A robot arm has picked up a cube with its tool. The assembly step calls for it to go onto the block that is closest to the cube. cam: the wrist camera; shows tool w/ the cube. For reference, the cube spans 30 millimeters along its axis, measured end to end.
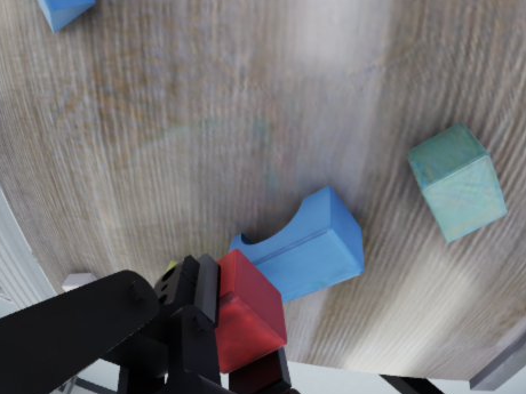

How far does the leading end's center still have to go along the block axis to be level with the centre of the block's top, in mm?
14.2 mm
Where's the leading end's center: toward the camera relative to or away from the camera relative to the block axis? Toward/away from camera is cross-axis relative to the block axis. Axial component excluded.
Toward
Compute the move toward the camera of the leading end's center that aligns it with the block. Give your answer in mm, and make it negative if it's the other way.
-1.9
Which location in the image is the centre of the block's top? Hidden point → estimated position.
[288, 277]
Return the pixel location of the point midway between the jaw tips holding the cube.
[224, 311]
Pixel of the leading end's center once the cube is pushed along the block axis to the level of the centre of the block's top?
[239, 263]
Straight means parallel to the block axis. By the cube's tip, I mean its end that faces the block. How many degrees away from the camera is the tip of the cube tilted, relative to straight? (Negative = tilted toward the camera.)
15°
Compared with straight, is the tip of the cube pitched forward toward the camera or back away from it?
The tip is pitched back away from the camera.
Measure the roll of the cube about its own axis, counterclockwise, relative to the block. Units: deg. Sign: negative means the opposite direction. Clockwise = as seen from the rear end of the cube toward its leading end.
-1
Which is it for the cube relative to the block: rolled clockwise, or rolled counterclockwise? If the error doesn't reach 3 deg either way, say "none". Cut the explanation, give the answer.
none
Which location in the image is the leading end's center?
[232, 288]
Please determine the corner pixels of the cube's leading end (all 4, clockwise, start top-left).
[182, 283], [235, 244], [281, 292], [228, 324]
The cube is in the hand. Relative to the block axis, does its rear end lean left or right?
Right
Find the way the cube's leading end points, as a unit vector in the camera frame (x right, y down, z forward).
[0.04, -0.51, 0.86]
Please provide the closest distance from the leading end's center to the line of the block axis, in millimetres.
22.7 mm
